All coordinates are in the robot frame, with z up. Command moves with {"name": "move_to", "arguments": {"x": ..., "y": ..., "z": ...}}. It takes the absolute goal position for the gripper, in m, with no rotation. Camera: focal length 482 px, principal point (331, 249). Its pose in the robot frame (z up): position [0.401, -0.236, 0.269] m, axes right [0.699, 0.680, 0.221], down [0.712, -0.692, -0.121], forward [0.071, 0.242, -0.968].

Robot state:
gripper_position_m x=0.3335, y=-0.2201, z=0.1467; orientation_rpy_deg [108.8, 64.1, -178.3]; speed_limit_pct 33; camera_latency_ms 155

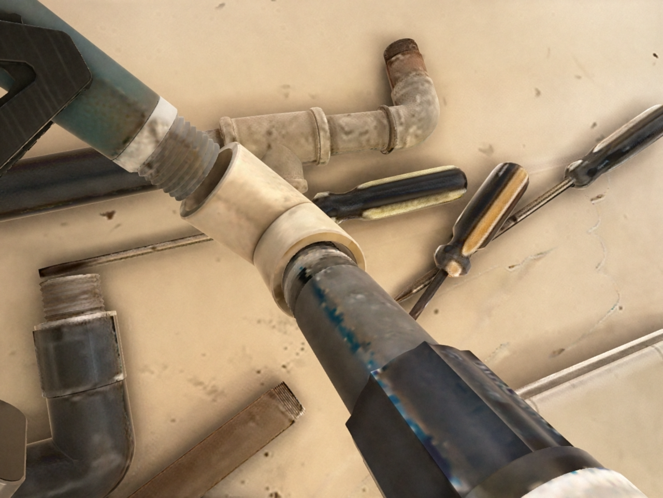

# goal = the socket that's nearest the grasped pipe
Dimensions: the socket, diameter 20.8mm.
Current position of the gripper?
x=0.3335, y=-0.2201, z=0.1467
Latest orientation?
[108.8, 64.1, -178.3]
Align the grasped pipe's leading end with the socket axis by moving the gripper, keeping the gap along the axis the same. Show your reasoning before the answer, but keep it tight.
Now at x=0.3335, y=-0.2201, z=0.1467
Move by x=0.0000, y=0.0002, z=0.0000
x: 0.3335 + 0.0000 = 0.3335
y: -0.2201 + 0.0002 = -0.2199
z: 0.1467 + 0.0000 = 0.1467
Final answer: {"name": "move_to", "arguments": {"x": 0.3335, "y": -0.2199, "z": 0.1467}}
